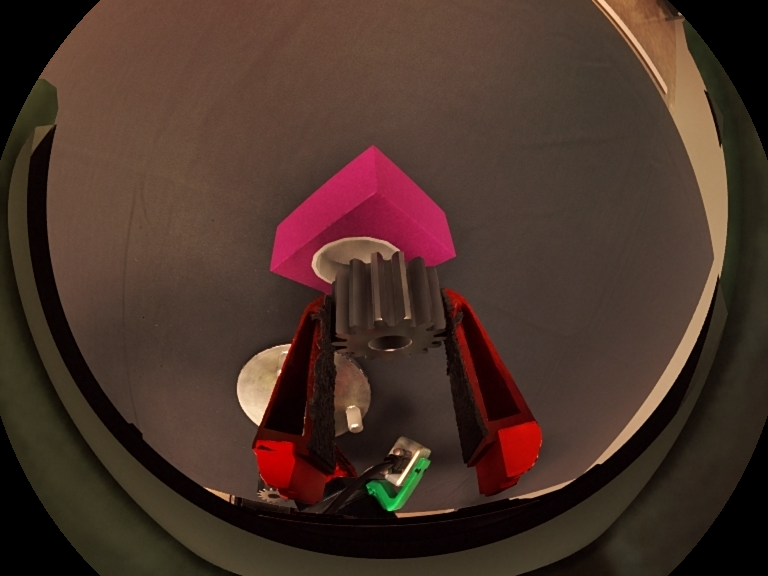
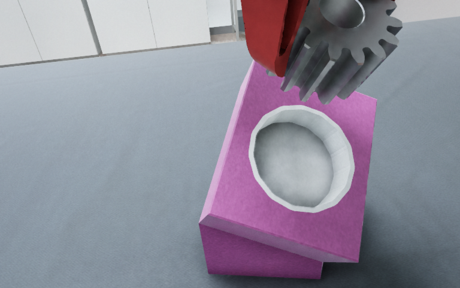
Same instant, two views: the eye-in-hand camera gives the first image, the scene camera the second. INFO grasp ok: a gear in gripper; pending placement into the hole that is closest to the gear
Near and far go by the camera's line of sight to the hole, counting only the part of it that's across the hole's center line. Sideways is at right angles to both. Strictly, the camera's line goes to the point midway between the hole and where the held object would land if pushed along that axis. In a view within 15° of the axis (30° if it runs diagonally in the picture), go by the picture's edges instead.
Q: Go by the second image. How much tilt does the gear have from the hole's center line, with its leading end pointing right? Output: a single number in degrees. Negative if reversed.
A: 4

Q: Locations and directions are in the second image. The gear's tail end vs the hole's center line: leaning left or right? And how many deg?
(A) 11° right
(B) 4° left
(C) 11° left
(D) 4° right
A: B

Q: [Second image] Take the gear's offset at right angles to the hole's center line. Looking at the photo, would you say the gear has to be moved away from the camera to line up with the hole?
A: No

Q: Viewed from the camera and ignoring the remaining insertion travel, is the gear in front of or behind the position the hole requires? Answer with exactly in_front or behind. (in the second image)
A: behind

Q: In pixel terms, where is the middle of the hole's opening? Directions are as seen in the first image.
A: [358, 265]

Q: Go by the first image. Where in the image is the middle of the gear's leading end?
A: [385, 283]

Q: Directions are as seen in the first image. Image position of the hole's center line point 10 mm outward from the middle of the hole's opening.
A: [358, 281]

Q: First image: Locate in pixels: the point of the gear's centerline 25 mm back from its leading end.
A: [390, 342]

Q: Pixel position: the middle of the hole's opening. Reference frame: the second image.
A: [303, 155]

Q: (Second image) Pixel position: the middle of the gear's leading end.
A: [312, 57]

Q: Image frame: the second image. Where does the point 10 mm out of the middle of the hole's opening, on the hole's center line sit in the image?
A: [312, 148]

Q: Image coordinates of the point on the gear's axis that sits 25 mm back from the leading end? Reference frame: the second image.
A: [341, 9]

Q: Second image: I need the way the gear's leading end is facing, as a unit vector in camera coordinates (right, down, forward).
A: [-0.15, 0.37, 0.92]

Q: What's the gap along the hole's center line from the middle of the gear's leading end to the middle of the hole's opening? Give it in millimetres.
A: 28 mm

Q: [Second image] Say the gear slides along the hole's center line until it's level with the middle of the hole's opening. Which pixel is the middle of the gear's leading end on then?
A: [286, 92]

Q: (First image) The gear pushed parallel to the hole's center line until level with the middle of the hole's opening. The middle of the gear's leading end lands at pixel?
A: [380, 229]

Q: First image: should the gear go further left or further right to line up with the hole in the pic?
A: further left

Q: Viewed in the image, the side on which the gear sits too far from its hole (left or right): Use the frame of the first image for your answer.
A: Right

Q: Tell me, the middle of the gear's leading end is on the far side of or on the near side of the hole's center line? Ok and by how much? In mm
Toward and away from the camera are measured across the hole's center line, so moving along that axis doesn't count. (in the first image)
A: near side, 29 mm

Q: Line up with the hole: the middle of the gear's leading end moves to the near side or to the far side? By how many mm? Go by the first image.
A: far side, 29 mm
